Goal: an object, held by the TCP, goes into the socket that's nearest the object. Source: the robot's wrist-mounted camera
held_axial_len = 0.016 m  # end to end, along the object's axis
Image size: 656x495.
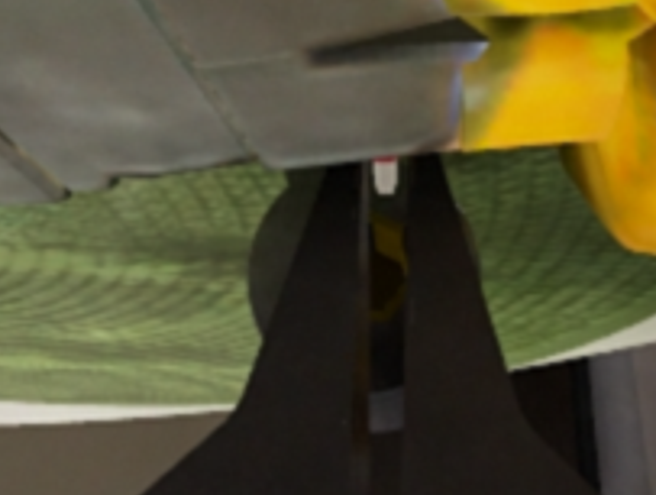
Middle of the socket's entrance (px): [362, 263]
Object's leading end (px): [385, 187]
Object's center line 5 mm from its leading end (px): [384, 165]
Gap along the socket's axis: 2.4 mm
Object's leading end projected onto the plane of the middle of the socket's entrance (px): [386, 196]
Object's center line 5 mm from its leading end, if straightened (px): [382, 166]
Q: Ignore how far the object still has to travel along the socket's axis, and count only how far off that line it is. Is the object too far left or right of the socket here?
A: right
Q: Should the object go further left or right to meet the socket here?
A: left
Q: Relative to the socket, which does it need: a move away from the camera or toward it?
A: toward
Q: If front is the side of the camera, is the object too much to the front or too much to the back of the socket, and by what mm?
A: Too much to the back, 6.7 mm.
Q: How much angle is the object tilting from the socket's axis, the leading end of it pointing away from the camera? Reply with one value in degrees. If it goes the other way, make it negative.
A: -2
